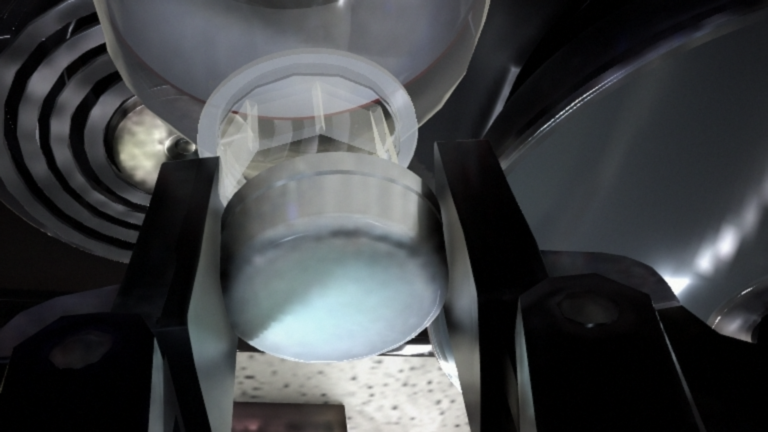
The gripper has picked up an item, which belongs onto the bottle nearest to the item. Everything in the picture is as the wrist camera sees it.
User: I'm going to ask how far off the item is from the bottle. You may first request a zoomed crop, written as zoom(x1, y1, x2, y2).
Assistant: zoom(150, 40, 520, 410)
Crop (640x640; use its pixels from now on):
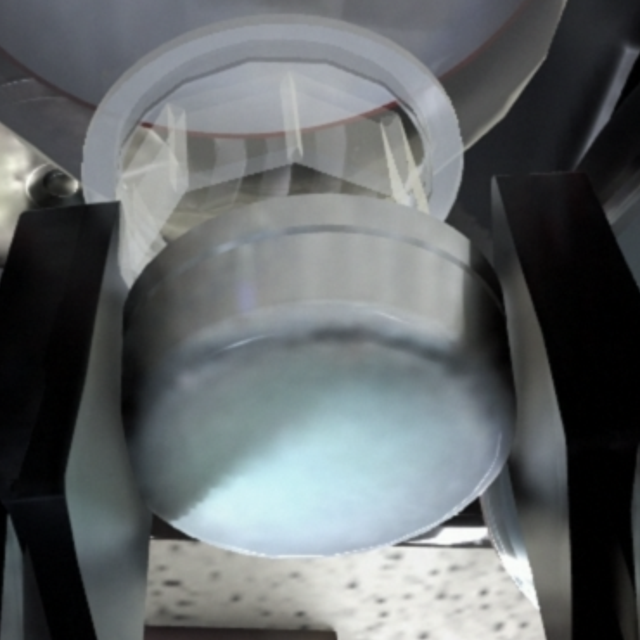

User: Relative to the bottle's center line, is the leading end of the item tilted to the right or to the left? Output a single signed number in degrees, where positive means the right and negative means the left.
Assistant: +1

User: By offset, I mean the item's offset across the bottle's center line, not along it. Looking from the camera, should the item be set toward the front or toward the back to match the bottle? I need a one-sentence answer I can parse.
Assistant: It should be set toward the front.

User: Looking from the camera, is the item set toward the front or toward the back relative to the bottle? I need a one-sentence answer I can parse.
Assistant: It is set toward the back.

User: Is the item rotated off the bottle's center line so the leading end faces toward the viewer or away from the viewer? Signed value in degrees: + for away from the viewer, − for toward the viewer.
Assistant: 0
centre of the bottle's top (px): [280, 269]
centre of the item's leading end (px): [313, 330]
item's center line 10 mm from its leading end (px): [322, 438]
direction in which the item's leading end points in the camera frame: [-0.10, -0.74, 0.67]
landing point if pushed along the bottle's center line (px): [311, 315]
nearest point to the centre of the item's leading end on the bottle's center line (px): [281, 284]
